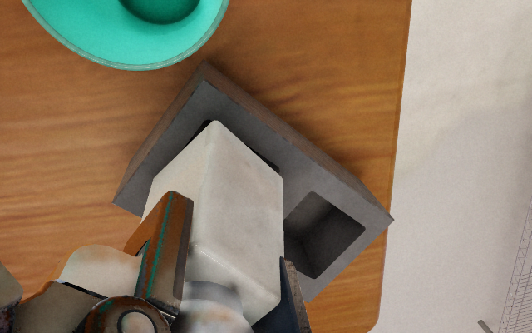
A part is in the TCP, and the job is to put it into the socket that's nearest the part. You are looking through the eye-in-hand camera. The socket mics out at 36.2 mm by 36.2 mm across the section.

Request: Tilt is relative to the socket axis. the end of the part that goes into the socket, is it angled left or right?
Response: right
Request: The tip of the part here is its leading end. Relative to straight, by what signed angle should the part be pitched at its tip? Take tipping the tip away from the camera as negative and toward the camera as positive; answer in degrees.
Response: -3.6°
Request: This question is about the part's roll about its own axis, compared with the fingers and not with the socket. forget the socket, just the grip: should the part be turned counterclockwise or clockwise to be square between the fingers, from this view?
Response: counterclockwise
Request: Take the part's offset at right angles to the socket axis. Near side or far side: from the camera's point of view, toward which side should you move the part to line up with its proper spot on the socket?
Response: Far side
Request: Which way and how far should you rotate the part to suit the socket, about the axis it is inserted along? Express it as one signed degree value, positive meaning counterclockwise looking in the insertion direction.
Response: +6.4°
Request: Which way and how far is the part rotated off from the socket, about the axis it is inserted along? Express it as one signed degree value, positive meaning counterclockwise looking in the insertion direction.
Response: -6.4°
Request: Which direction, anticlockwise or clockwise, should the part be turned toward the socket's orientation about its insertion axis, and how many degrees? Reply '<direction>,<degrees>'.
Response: anticlockwise,6.4
